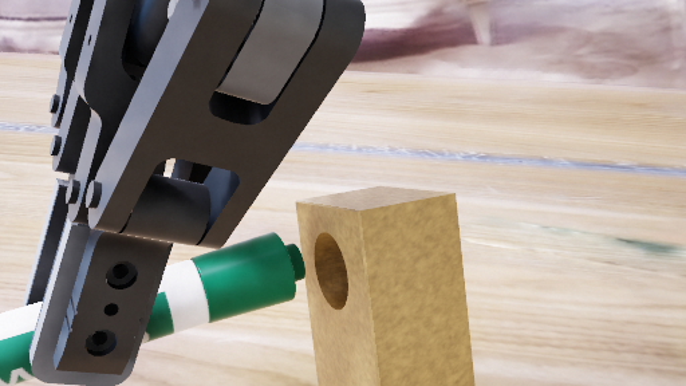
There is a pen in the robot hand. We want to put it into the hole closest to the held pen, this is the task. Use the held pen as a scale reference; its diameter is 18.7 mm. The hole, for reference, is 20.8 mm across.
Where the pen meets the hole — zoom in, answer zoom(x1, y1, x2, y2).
zoom(100, 70, 390, 360)
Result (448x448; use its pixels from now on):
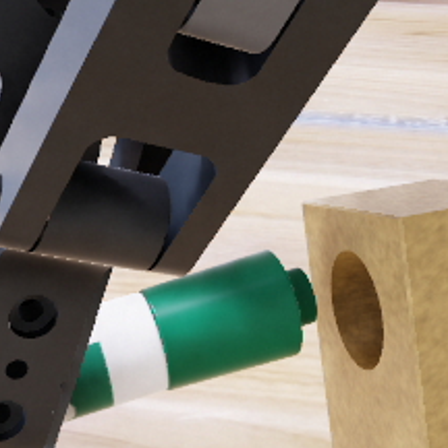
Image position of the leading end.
(306, 294)
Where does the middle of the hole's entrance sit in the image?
(356, 310)
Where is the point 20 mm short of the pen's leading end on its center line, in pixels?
(194, 328)
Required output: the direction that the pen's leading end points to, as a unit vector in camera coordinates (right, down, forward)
[0.90, -0.25, 0.36]
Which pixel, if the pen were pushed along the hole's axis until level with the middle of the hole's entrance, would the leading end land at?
(342, 287)
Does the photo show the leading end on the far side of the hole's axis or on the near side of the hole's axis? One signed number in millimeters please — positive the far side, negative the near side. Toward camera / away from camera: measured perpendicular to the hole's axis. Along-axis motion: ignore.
+3.8
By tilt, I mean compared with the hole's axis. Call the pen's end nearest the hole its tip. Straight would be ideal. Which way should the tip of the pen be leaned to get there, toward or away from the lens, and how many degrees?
Away from the lens, 4°
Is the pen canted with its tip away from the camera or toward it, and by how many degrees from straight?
Tip toward the camera, 4°
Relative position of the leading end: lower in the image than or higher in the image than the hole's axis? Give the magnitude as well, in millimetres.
4.4 mm higher
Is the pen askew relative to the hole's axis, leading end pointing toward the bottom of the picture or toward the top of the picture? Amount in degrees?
5 degrees up
